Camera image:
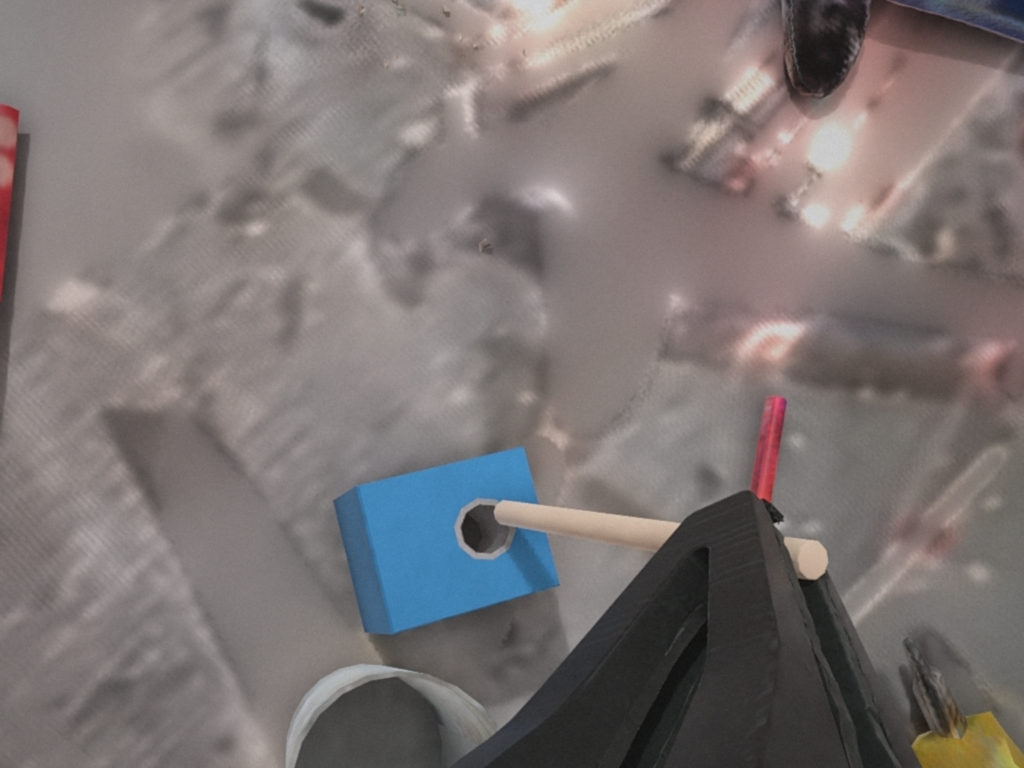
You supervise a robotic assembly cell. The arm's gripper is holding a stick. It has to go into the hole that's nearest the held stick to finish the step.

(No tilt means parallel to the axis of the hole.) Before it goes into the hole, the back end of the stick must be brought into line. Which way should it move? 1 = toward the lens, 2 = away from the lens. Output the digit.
1
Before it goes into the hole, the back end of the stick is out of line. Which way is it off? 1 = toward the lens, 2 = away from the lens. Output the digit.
2
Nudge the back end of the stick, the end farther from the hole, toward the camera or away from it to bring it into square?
Toward the camera
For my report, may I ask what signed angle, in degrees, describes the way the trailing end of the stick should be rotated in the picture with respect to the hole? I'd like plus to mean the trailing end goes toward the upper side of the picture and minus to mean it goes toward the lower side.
+10°
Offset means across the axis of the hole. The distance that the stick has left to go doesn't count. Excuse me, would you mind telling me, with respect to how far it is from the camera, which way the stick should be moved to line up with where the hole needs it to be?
Nearer the camera
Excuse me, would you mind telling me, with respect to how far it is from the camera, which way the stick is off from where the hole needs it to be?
Too far from the camera
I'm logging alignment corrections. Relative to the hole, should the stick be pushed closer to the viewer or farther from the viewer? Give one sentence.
It should be pushed closer to the viewer.
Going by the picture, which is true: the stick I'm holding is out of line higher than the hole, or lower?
higher
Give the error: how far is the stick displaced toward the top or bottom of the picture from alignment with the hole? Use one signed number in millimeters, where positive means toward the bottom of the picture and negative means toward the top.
-2.1 mm
